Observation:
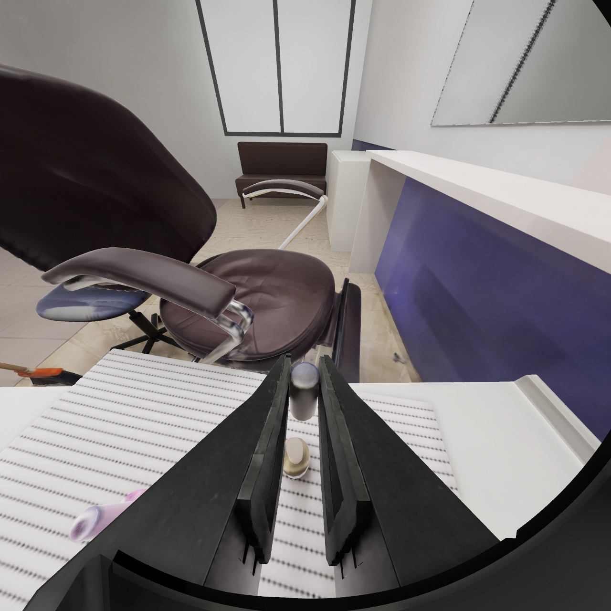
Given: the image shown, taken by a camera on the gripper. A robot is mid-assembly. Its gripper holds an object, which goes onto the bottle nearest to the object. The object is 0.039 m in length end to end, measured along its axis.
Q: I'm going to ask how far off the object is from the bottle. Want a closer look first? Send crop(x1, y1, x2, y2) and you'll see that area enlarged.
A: crop(250, 340, 370, 460)
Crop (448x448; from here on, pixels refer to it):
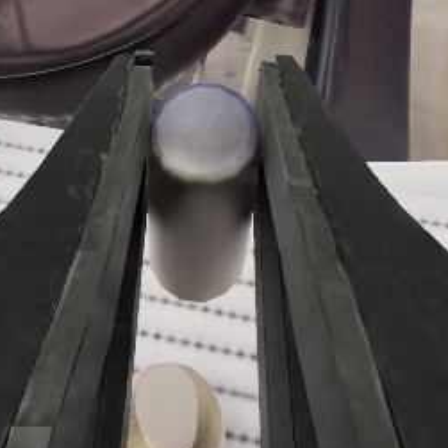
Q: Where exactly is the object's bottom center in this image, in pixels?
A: (197, 250)
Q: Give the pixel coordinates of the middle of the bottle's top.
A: (166, 402)
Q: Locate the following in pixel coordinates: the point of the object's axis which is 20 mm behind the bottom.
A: (201, 194)
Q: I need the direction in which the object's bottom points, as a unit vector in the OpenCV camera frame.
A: [-0.03, 0.76, 0.65]
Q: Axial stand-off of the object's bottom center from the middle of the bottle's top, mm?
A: Unclear when looking along the axis: about 39 to 56 mm. A look from the side would settle it.
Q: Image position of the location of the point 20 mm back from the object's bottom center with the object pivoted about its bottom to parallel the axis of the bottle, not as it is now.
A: (197, 203)
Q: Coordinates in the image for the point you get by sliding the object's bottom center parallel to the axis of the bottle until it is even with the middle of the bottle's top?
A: (197, 320)
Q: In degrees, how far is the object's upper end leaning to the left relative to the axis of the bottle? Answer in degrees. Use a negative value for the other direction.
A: -1
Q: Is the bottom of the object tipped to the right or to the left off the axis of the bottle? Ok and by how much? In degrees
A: 1 deg left
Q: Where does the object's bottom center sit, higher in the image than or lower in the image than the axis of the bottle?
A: higher
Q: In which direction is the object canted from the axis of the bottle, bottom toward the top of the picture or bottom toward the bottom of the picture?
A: down
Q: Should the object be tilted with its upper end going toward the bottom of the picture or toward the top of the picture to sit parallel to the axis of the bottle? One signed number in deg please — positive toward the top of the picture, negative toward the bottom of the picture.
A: -4
